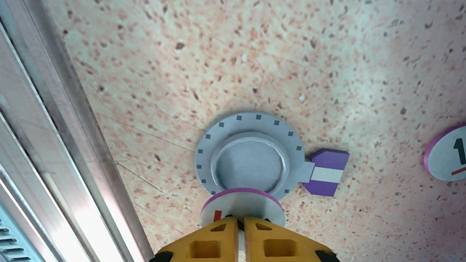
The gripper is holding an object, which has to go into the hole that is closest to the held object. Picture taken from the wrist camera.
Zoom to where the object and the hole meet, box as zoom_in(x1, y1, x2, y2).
zoom_in(150, 72, 340, 262)
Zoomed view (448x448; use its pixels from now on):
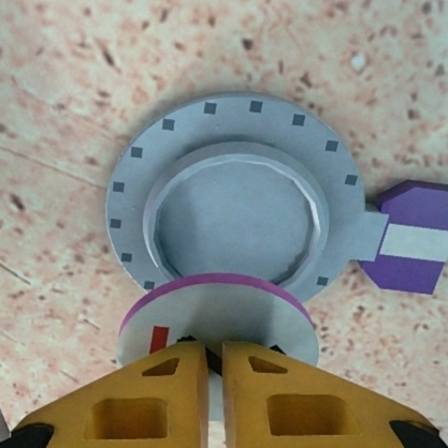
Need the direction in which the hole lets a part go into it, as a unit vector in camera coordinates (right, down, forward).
[0.02, -0.35, 0.93]
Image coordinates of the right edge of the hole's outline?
(318, 229)
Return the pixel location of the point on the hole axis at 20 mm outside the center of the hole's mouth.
(242, 284)
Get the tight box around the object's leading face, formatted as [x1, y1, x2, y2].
[118, 271, 315, 407]
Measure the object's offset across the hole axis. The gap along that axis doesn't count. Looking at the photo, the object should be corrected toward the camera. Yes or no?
Yes
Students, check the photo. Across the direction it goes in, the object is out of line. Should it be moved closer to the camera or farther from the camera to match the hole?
Closer
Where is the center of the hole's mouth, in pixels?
(236, 235)
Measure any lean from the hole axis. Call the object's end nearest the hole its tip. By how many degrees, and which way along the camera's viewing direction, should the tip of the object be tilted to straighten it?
6° away from the camera
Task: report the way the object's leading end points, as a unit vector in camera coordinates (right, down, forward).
[0.00, -0.45, 0.89]
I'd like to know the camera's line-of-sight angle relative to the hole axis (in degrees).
33
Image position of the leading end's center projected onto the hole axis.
(247, 320)
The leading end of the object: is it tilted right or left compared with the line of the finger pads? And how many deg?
0°
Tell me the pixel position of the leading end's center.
(216, 345)
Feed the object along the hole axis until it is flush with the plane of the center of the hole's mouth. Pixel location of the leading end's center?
(213, 256)
